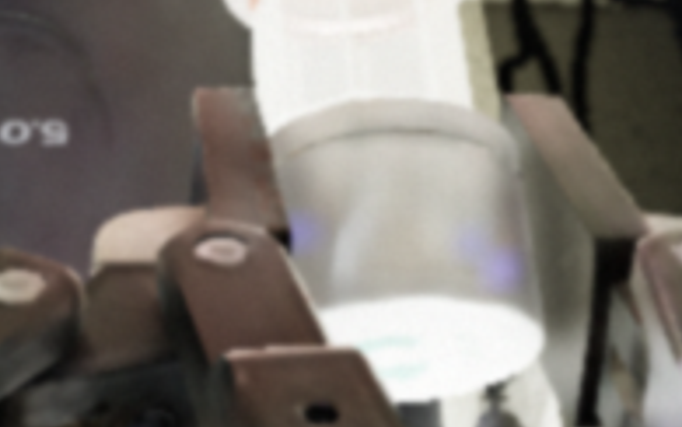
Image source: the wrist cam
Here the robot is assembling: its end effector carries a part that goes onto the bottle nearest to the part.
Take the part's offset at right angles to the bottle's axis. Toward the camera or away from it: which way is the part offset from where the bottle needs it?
Toward
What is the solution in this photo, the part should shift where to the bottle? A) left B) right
A
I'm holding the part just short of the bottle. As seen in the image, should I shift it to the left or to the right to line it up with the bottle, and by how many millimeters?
To the left, 2 mm
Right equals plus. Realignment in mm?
-2 mm
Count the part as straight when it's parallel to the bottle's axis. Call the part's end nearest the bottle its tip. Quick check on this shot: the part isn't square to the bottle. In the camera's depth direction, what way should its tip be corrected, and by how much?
Toward the camera, 4°
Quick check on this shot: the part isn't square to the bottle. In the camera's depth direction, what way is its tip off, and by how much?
Away from the camera, 4°
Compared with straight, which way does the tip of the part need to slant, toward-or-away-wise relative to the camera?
Toward the camera
